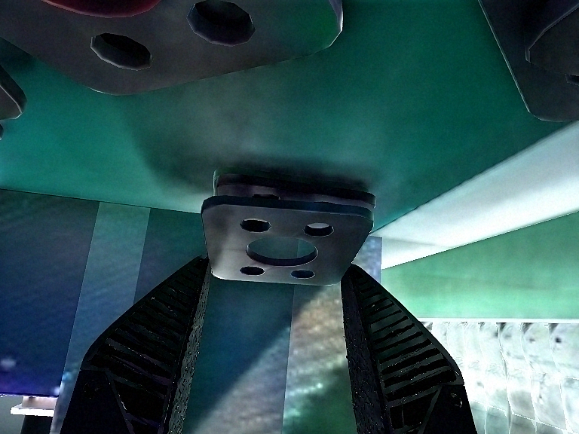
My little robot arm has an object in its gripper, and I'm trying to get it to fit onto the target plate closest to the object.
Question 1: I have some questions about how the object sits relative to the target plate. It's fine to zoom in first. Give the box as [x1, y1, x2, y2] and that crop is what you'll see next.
[120, 80, 430, 390]
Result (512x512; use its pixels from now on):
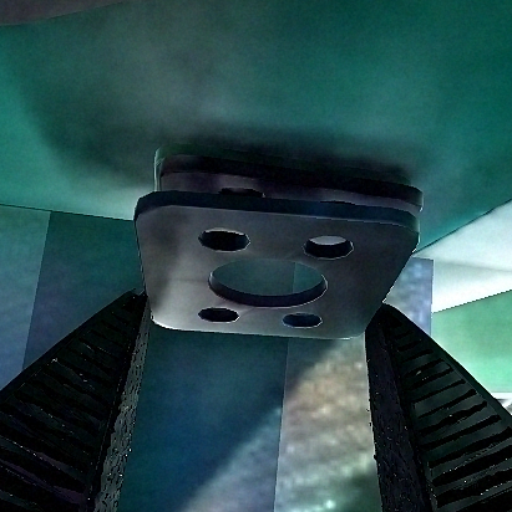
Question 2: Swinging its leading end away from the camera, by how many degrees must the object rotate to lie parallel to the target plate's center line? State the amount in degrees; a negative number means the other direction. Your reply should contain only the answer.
-15
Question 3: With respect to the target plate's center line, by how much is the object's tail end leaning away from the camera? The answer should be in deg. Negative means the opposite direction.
-15
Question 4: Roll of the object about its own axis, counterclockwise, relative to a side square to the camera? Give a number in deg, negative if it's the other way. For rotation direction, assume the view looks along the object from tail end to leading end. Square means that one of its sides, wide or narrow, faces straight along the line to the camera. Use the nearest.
-4
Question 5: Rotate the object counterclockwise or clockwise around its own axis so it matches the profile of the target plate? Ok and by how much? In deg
Clockwise, 4 deg
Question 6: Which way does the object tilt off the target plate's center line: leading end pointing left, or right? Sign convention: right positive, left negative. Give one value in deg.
-3
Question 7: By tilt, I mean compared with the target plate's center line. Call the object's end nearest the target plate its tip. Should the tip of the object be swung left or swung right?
It should be swung right.
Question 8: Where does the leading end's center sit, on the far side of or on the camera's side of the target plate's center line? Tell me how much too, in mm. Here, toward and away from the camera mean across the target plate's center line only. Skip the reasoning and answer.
Camera's side, 7.1 mm
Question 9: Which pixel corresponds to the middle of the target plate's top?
[275, 223]
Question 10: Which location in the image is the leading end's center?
[268, 272]
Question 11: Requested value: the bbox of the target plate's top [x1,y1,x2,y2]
[156, 164, 437, 261]
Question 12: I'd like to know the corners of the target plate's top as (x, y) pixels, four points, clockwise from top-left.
[156, 164], [437, 203], [352, 261], [159, 237]
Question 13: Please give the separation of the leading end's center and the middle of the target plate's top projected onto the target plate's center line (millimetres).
12.6 mm
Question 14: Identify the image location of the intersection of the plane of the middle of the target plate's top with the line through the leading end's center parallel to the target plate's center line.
[273, 214]
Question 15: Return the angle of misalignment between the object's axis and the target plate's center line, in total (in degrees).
16 deg
